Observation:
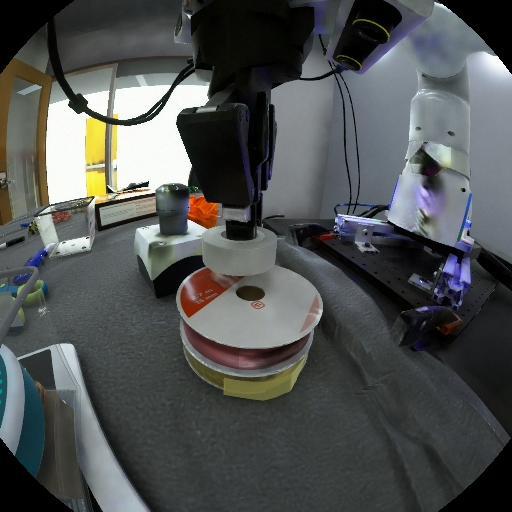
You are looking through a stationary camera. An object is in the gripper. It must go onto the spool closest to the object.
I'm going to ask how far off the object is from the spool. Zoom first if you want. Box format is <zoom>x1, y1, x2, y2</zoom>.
<zoom>100, 170, 400, 470</zoom>
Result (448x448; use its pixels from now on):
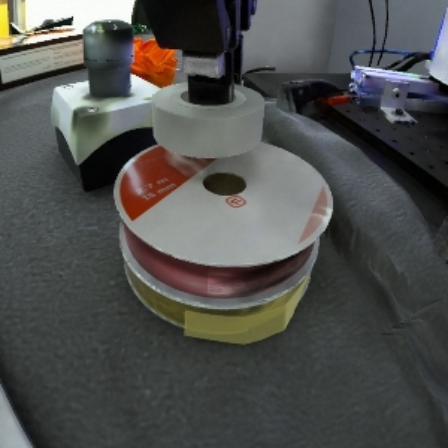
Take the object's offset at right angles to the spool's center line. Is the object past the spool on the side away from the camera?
Yes
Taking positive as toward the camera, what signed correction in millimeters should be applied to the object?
+25.1 mm
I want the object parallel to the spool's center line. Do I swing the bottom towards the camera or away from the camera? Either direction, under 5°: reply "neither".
neither
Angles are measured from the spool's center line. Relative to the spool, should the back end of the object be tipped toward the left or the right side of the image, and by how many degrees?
Toward the right side, 2 degrees
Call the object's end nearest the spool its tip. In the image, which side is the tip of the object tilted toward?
Right
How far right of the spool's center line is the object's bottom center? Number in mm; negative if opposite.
-9.4
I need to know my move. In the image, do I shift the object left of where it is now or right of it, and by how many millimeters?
Right of it, 9.4 mm
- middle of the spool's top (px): (224, 182)
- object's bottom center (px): (207, 132)
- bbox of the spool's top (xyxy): [113, 134, 332, 265]
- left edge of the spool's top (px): (117, 174)
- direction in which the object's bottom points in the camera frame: [-0.05, 0.91, 0.41]
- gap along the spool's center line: 12.7 mm
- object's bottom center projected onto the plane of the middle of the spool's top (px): (206, 154)
